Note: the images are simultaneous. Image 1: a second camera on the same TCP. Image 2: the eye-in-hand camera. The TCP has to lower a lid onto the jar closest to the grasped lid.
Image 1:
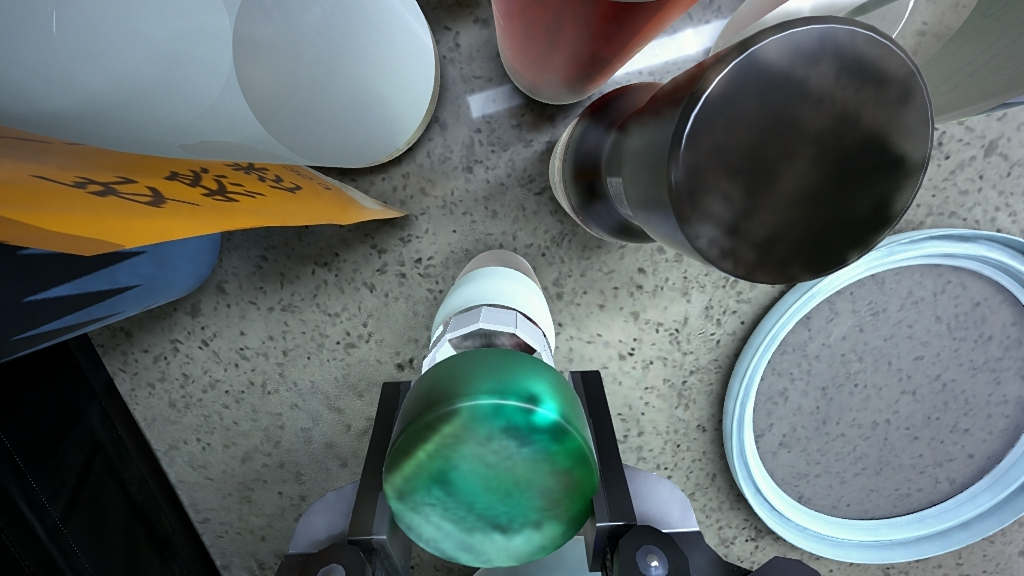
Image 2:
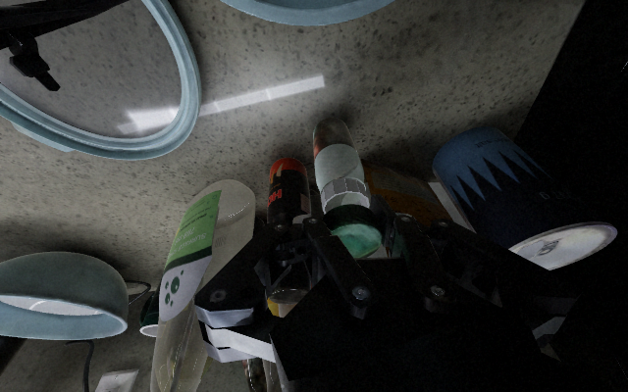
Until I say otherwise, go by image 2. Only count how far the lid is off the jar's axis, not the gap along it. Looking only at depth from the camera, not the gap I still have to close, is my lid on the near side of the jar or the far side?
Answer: It's on the near side.
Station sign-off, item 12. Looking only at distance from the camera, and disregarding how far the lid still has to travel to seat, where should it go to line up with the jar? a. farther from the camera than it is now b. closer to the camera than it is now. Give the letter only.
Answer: a
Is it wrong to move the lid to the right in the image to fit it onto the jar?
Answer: No
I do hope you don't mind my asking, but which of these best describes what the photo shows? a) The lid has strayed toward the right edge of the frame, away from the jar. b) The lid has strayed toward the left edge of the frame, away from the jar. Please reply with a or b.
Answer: b
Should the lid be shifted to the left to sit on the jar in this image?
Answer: No
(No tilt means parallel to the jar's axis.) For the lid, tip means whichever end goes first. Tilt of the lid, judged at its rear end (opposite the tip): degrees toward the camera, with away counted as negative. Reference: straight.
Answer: 7°
